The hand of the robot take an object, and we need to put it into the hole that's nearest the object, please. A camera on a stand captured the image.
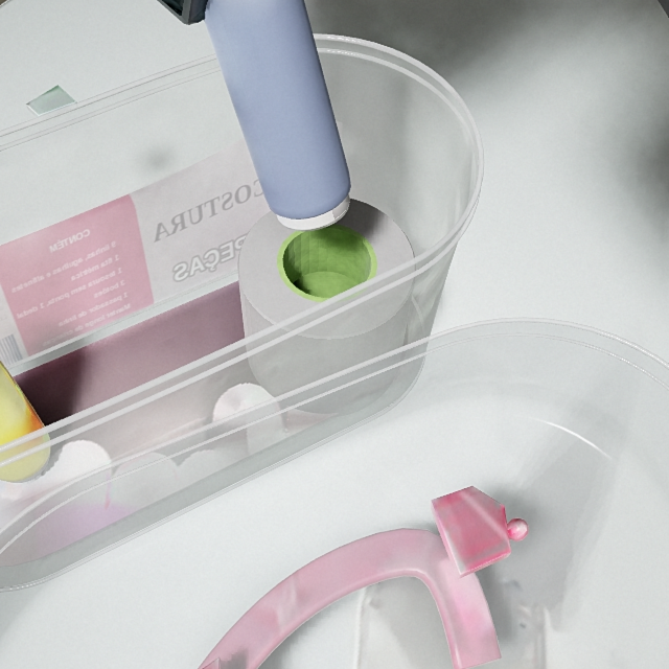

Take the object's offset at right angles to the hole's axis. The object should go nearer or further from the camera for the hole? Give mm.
Further, 6.3 mm.
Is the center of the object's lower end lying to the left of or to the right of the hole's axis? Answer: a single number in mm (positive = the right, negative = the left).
-3.0
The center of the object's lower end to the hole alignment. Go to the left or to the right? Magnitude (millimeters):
right, 3.0 mm
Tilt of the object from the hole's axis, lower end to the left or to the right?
right
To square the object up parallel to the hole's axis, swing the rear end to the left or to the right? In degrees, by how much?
right, 15 degrees
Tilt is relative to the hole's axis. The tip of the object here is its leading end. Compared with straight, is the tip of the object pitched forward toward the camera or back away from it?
The tip is pitched forward toward the camera.
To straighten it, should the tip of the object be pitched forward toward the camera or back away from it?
The tip should be pitched back away from the camera.
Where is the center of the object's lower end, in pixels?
(314, 210)
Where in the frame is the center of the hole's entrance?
(327, 261)
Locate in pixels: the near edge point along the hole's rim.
(326, 298)
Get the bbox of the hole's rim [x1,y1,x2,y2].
[282, 227, 371, 298]
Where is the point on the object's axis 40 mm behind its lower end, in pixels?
(256, 17)
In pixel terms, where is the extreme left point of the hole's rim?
(282, 260)
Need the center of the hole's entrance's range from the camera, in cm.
19.7 cm
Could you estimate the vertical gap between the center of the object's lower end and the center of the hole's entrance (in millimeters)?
25.4 mm
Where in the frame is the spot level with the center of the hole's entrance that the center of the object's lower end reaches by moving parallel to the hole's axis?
(313, 284)
